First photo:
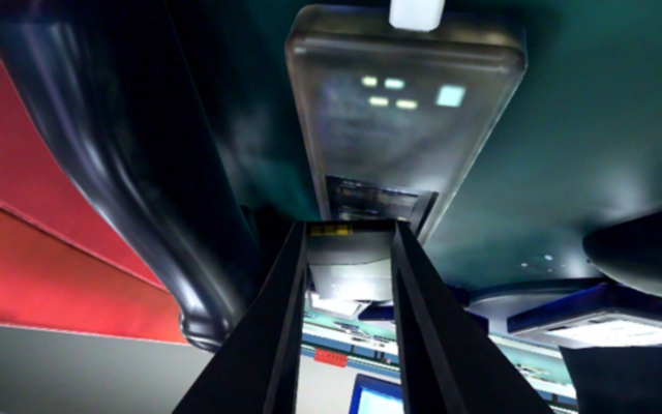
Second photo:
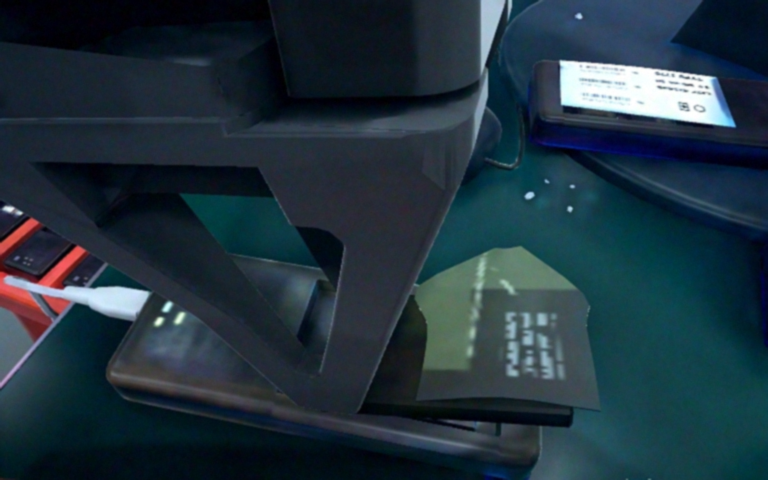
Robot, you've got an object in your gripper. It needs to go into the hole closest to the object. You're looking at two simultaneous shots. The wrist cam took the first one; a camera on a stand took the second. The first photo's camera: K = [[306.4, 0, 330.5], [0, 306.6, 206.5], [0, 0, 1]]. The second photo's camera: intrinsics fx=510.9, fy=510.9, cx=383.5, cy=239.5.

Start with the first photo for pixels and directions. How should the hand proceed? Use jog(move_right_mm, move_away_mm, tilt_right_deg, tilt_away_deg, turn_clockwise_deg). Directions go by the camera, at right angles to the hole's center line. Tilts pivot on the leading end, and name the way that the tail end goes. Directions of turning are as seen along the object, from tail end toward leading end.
jog(7.1, -12.4, -11, 12, 2)
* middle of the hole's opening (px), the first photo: [375, 220]
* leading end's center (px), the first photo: [350, 256]
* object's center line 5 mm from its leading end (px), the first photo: [350, 267]
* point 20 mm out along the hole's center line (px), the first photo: [366, 269]
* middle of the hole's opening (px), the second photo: [398, 349]
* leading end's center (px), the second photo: [445, 359]
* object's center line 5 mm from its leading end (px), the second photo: [443, 344]
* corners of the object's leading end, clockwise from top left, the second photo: [353, 308], [556, 312], [572, 430], [318, 413]
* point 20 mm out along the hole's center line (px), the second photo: [401, 306]
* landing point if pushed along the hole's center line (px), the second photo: [440, 383]
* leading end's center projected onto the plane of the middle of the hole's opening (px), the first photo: [356, 229]

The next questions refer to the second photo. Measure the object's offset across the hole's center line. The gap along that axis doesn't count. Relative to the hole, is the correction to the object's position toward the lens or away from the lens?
Away from the lens

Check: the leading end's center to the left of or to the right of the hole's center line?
right

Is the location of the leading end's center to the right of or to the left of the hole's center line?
right

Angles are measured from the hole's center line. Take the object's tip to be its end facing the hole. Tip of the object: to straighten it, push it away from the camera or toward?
Away

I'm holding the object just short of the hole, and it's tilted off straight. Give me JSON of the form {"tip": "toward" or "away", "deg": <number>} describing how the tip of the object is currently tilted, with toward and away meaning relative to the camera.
{"tip": "toward", "deg": 12}
